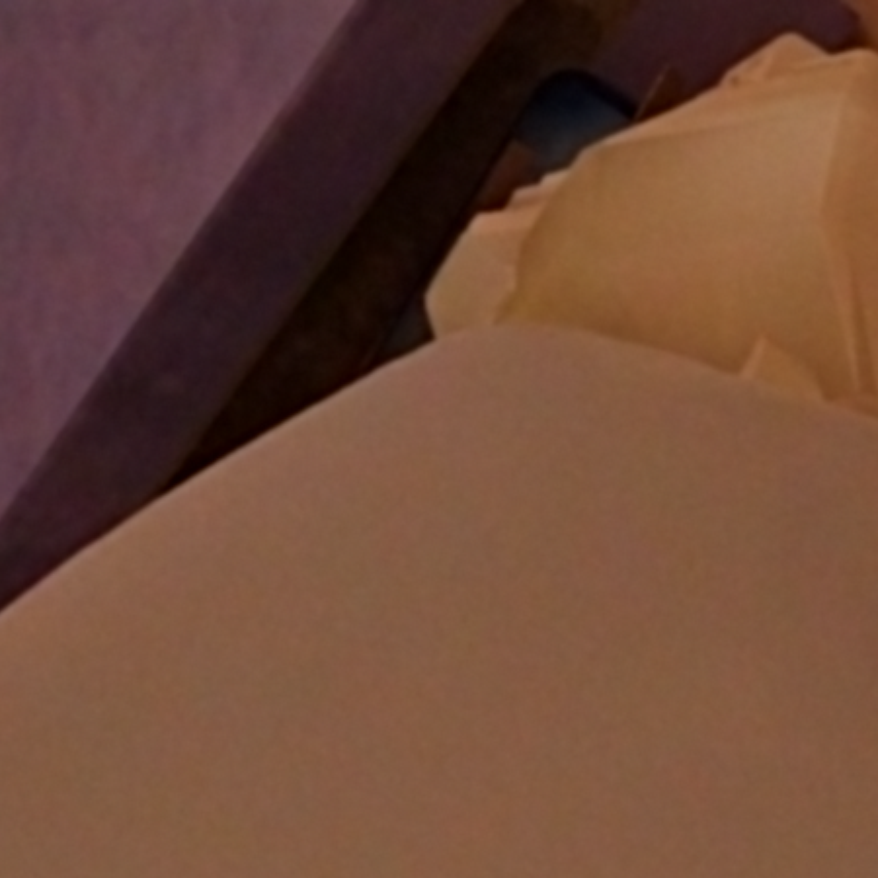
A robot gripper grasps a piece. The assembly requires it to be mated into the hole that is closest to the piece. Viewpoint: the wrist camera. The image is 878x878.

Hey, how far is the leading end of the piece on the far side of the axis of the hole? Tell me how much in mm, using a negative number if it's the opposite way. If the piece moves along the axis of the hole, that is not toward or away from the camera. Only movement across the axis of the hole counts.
-0.6
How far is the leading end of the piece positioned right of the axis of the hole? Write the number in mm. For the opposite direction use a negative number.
-2.1
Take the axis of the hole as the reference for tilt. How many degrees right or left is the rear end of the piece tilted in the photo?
8° right.
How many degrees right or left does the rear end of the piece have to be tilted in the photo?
8° left.
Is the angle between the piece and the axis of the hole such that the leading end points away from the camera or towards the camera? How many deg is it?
Towards, 2°
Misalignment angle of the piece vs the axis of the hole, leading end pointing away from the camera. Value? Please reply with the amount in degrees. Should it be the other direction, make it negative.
-2
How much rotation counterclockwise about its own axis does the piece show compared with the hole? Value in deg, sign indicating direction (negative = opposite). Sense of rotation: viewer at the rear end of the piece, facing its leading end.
-1
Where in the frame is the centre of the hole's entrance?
x=365, y=288
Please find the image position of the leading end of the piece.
x=397, y=345
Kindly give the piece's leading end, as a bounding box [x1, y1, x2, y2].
[213, 58, 588, 607]
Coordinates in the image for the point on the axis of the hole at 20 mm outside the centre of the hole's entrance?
x=475, y=399
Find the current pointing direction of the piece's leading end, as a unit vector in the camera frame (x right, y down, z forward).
[-0.79, -0.59, 0.18]
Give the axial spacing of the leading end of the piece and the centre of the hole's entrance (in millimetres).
8.5 mm
